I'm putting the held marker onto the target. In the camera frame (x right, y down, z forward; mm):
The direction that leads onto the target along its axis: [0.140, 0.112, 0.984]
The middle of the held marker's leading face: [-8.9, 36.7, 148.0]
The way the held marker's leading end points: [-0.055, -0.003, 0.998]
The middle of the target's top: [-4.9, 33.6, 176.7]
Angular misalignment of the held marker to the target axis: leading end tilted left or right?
left

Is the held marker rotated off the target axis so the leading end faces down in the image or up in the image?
up

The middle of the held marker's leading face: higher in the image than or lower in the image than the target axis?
lower
